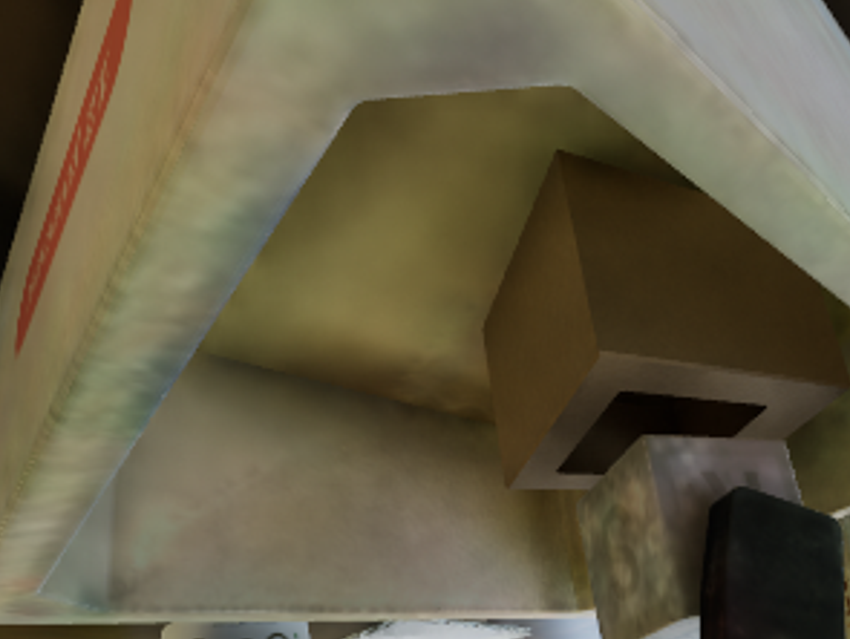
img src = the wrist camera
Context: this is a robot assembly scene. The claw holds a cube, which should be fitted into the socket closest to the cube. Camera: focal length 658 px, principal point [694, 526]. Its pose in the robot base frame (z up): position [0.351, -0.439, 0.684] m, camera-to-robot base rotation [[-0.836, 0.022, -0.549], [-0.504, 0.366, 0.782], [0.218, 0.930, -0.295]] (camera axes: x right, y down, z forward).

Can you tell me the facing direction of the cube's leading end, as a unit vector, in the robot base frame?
[0.02, -0.02, -1.00]

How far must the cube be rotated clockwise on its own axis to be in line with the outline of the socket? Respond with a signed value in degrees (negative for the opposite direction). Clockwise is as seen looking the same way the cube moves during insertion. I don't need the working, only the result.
1

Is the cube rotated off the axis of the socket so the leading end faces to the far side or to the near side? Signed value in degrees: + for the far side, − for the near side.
-2

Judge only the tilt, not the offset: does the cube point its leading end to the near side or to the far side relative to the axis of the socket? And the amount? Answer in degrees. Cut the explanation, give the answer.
Near side, 2°

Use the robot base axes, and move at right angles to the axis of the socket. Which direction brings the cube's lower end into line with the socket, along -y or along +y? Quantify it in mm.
+y, 4 mm

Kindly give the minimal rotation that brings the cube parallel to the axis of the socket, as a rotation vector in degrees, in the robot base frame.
[1, 1, 0]

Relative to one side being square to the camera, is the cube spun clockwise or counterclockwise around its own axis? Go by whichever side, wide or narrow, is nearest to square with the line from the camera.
Clockwise

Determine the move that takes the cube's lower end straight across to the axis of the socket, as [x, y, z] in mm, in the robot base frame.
[-0.4, 4.2, 0.0]

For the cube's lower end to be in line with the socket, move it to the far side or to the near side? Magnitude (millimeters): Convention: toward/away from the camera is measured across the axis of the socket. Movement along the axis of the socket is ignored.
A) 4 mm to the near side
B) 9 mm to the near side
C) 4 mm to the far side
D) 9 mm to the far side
C
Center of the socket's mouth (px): [659, 440]
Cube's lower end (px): [676, 471]
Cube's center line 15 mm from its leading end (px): [694, 547]
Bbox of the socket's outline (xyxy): [554, 390, 770, 476]
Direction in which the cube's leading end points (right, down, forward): [-0.22, -0.94, 0.27]
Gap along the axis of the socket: 9 mm
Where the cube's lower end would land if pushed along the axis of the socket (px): [667, 430]
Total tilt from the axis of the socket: 2°
